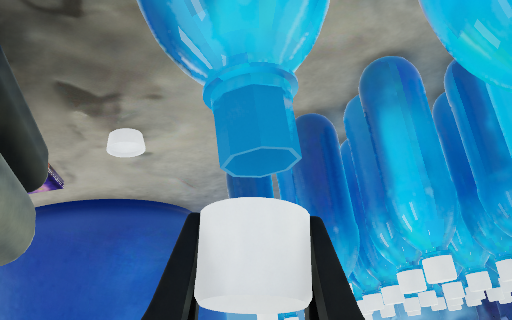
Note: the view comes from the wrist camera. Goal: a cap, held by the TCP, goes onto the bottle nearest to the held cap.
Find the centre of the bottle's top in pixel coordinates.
(261, 163)
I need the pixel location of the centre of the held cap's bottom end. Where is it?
(254, 217)
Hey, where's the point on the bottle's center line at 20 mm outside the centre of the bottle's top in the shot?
(270, 225)
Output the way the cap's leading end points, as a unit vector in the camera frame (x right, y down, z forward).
[0.02, -0.90, 0.44]
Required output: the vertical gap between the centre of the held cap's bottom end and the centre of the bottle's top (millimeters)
18.8 mm
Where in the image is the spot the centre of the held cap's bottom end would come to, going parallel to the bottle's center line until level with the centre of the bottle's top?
(246, 156)
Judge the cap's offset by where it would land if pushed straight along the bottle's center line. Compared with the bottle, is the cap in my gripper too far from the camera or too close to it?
It's too close to the camera.
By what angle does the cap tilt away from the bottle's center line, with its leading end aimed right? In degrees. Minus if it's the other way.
+8
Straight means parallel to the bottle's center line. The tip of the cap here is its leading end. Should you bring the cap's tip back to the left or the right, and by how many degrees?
The left, 8°
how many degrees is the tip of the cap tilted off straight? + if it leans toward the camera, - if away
-4°
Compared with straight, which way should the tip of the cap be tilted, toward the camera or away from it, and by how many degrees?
Toward the camera, 4°
